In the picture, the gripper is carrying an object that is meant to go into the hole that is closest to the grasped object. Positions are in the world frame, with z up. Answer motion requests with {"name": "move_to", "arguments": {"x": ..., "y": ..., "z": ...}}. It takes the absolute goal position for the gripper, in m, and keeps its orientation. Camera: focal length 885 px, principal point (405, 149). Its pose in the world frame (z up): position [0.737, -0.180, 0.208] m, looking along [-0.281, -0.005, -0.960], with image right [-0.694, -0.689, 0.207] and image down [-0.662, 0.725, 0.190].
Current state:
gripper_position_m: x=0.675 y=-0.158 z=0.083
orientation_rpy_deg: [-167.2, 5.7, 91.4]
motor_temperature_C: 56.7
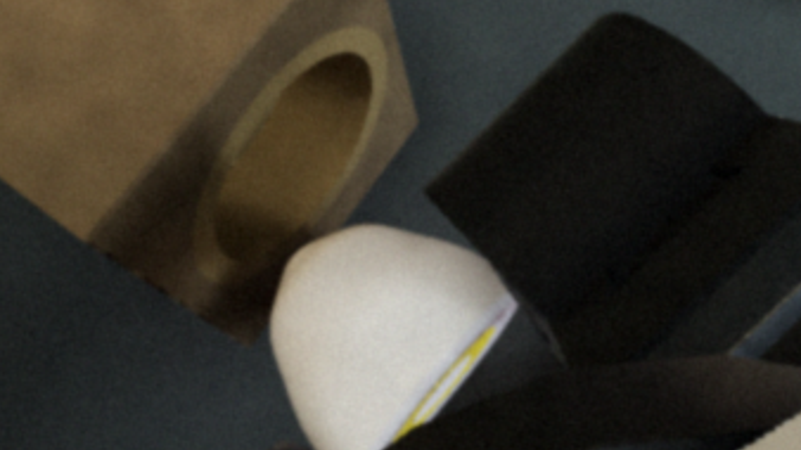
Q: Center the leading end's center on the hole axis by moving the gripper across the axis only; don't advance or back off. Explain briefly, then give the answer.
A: Now at x=0.675 y=-0.158 z=0.083
Move by x=0.001 y=-0.013 z=-0.003
x: 0.675 + 0.001 = 0.676
y: -0.158 - 0.013 = -0.171
z: 0.083 - 0.003 = 0.080
Answer: {"name": "move_to", "arguments": {"x": 0.676, "y": -0.171, "z": 0.080}}
